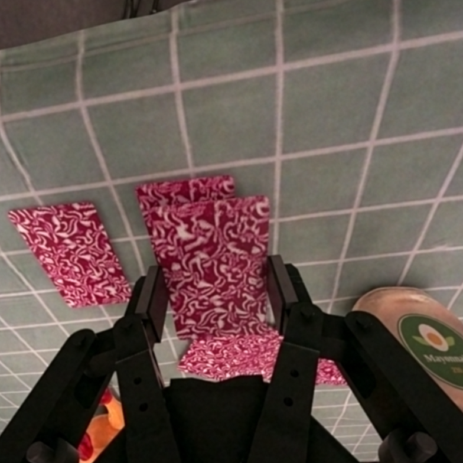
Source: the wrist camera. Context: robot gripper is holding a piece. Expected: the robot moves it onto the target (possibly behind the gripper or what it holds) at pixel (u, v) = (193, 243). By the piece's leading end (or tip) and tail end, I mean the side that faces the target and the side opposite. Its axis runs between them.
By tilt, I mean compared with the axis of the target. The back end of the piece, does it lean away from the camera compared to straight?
No
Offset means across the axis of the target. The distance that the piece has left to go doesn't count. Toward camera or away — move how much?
2.1 mm away from the camera.
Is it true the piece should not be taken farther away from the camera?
No
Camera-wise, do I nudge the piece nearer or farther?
farther
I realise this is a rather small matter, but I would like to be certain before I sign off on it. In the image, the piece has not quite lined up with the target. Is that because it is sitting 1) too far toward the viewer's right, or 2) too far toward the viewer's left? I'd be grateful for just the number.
1
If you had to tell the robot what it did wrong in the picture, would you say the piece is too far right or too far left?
I'd say it's too far right.
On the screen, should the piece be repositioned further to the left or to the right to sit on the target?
It should be repositioned further to the left.
